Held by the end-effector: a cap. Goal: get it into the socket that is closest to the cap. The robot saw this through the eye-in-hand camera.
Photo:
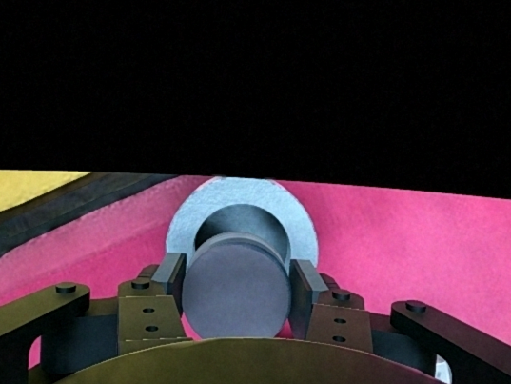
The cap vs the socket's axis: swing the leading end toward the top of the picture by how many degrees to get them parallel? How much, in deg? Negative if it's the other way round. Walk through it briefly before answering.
Leading end at (236, 281)
20 mm back along its center line: (236, 298)
If it were straight, that would be at (236, 298)
The difference has a component of 0.0 px toward the bottom of the picture
At about 2.86 px/mm, that's 0.0 / 2.86 = 0.0 mm
Its back end leans asin(0.0 / 20) = 0° that way
Answer: 0

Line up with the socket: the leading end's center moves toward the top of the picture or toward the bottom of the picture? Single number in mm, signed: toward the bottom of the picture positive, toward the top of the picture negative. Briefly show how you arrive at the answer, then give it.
Leading end at (236, 281), socket at (241, 252)
Gap along the axis ≈ 11.1 mm
Pushed straight in, it lands at (236, 273)
Its miss has a component of 20.1 px toward the bottom of the picture
Scale that way ≈ 2.4 px/mm
Offset = 20.1 / 2.4 = 8.4 mm
Answer: -8.4

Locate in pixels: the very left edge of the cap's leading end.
(185, 281)

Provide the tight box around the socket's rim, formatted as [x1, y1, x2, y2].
[192, 203, 291, 301]

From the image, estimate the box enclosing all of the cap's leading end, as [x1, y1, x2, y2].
[185, 230, 286, 330]

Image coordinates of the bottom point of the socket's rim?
(241, 301)

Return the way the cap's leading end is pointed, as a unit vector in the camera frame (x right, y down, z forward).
[0.00, -0.05, 1.00]

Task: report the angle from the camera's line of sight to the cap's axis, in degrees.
17 deg

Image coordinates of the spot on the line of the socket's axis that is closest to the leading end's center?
(242, 259)

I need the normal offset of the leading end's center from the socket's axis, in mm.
8.7 mm
